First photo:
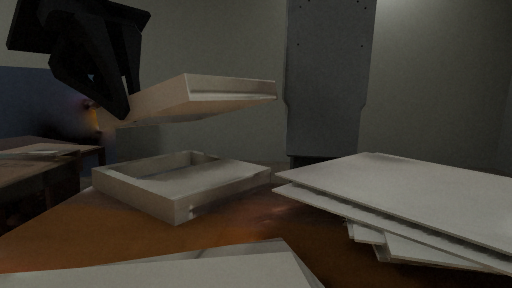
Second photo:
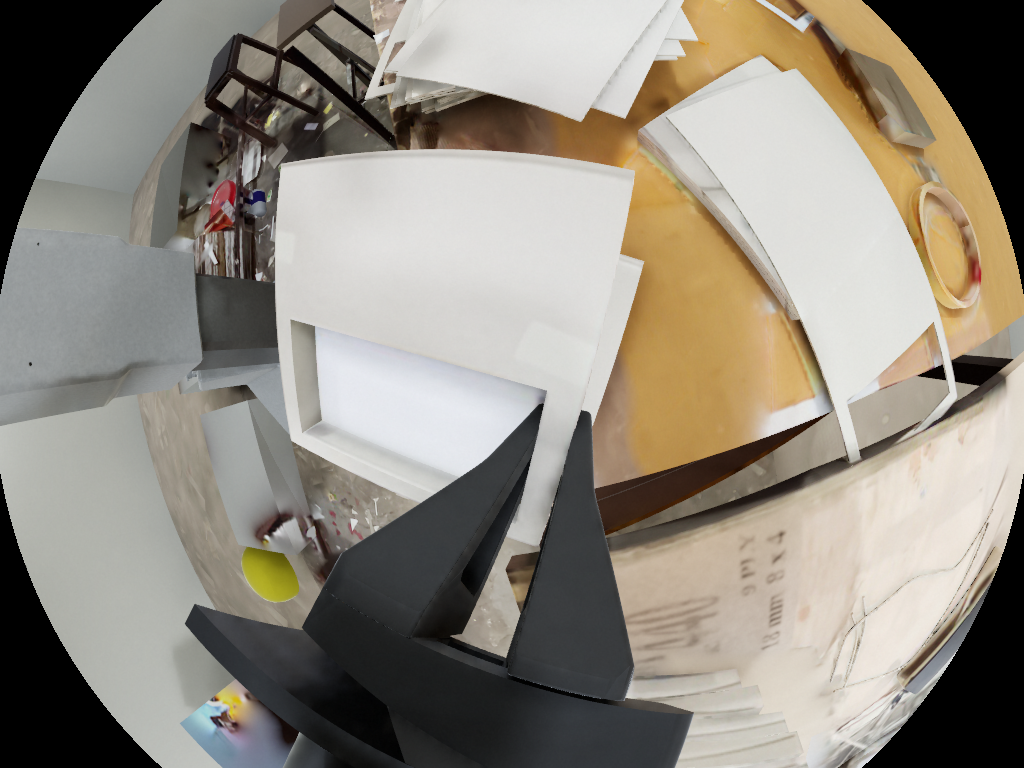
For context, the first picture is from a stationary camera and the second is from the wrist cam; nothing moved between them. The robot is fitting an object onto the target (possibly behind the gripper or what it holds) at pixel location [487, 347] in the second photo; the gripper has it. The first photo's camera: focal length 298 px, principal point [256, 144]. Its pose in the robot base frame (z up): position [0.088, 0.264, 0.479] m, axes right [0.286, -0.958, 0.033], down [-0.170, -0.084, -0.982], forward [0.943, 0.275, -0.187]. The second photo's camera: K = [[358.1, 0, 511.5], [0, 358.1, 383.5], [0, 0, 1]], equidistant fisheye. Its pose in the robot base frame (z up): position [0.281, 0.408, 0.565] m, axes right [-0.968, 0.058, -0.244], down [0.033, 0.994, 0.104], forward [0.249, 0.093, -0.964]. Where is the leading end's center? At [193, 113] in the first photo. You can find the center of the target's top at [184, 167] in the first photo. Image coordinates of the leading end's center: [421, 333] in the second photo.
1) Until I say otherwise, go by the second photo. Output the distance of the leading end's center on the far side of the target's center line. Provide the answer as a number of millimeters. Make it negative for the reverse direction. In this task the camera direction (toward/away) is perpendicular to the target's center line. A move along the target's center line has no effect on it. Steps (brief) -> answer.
The second photo: leading end at [421, 333], target at [487, 347]
The first photo: leading end at [193, 113], target at [184, 167]
Let g be the gap along the axis, d the offset away from the second photo's camera, and s the offset downward in the second photo
s ≈ -5.3 mm
In the second photo it looks 23.0 mm out along the axis: 0.31 g + 0.95 d + 0.05 s = 23.0
In the first photo it looks 50.5 mm out along the axis: 0.96 g + 0.22 d + 0.15 s = 50.5
Solving: g = 51.7 mm, d = 7.6 mm
So: +7.6
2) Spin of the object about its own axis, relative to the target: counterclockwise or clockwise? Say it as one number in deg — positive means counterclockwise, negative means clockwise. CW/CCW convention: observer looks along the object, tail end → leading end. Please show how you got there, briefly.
Across its leading end, its midline runs from [416, 466] to [442, 161]
Matched to the target, that would run from [409, 463] to [451, 162]
So it's rolled about 3° counterclockwise
So: +3
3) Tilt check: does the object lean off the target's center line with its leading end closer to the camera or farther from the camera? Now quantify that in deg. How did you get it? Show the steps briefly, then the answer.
Leading end at [421, 333]
10 mm back along its center line: [406, 340]
If it were straight, that would be at [407, 332]
The difference has a component of 1.6 px farther from the camera
At about 2.59 px/mm, that's 1.6 / 2.59 = 0.6 mm
Its tail end leans asin(0.6 / 10) = 3° that way, so its leading end points closer to the camera
So: closer, 3 deg
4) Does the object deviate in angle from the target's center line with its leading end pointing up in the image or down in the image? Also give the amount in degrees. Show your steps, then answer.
Leading end at [421, 333]
10 mm back along its center line: [406, 340]
If it were straight, that would be at [407, 332]
The difference has a component of 8.0 px down in the image
At about 3.06 px/mm, that's 8.0 / 3.06 = 2.6 mm
Its tail end leans asin(2.6 / 10) = 15° that way, so its leading end points up in the image
So: up, 15 deg
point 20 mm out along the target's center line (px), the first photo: [184, 147]
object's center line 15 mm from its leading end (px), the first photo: [190, 98]
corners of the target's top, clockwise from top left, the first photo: [90, 168], [190, 149], [271, 167], [174, 201]
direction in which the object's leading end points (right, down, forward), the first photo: [0.19, 0.98, 0.03]
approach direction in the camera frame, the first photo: [-0.03, 0.98, 0.19]
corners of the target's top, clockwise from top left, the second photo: [419, 209], [645, 260], [564, 502], [365, 420]
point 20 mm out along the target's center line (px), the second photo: [472, 347]
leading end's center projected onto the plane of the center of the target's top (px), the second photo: [472, 336]
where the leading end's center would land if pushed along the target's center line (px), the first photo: [193, 166]
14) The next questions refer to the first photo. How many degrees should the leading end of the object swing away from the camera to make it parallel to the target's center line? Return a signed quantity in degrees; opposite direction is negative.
+12
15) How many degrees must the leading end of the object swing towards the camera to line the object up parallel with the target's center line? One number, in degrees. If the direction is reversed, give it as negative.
-12
